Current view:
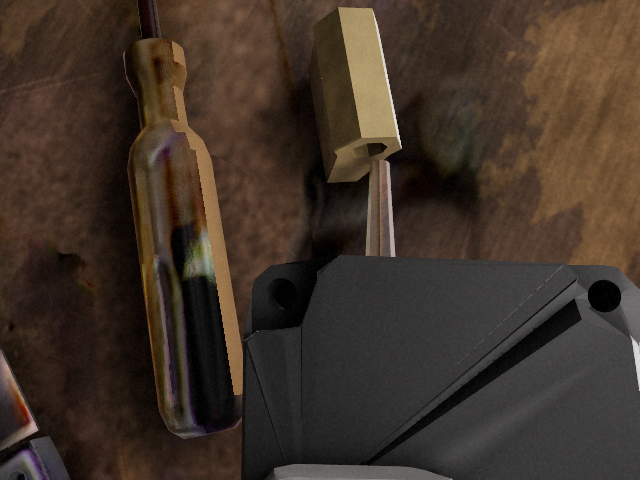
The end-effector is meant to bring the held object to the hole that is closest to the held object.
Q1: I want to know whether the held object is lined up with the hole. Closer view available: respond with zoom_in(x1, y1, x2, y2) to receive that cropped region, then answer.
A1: zoom_in(310, 120, 440, 250)
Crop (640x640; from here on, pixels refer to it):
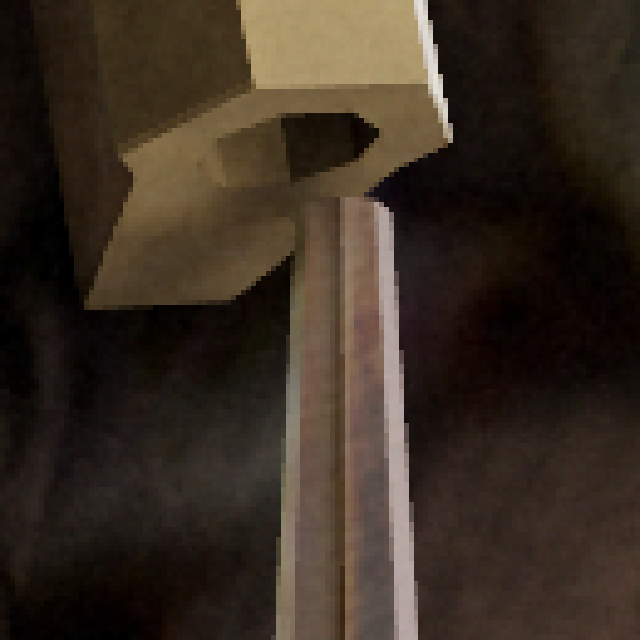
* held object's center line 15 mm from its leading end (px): [344, 440]
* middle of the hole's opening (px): [287, 150]
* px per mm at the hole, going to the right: 16.0
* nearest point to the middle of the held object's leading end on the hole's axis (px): [297, 201]
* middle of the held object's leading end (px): [343, 212]

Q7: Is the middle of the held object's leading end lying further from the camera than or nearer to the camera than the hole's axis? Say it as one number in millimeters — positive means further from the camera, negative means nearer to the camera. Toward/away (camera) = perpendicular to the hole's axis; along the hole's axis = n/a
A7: 4
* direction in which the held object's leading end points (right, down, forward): [0.02, -0.98, 0.21]

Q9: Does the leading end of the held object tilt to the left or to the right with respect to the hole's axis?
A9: right

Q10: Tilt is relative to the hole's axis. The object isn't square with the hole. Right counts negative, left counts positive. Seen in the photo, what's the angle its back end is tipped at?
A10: 10°
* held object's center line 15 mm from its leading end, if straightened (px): [384, 436]
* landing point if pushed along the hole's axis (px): [333, 162]
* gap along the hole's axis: 3 mm
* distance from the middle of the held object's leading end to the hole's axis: 5 mm
